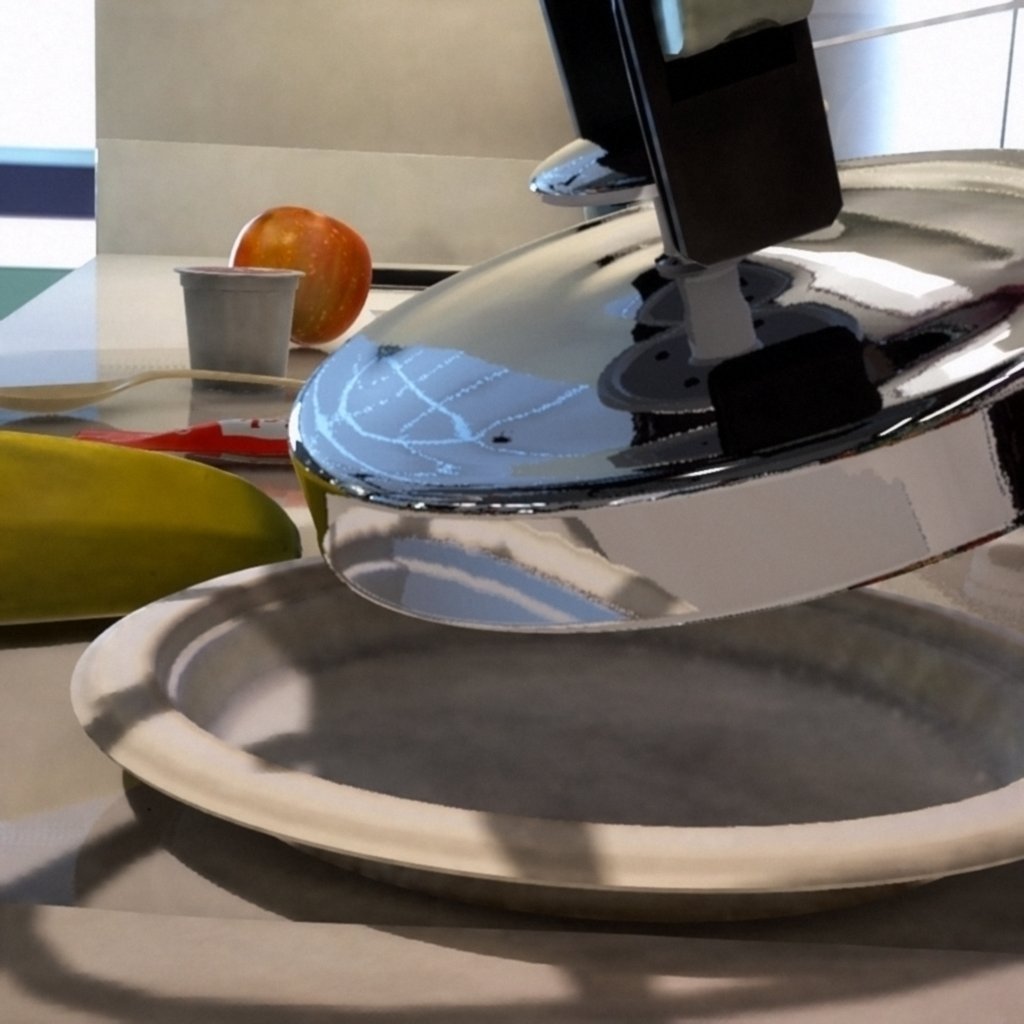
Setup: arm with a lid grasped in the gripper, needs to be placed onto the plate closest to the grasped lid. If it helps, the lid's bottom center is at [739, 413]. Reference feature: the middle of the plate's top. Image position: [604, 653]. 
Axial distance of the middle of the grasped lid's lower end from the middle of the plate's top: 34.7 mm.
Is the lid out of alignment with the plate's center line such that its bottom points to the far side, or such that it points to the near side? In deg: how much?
far side, 14 degrees

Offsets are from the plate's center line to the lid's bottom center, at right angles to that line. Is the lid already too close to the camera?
No

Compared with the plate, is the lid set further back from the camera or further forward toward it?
Further back

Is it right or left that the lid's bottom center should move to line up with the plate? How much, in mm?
left, 17.6 mm
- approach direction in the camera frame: [-0.04, 0.98, 0.20]
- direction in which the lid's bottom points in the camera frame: [0.27, 0.88, 0.38]
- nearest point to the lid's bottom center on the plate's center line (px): [617, 418]
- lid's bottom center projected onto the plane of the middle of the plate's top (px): [723, 637]
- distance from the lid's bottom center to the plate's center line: 21.9 mm
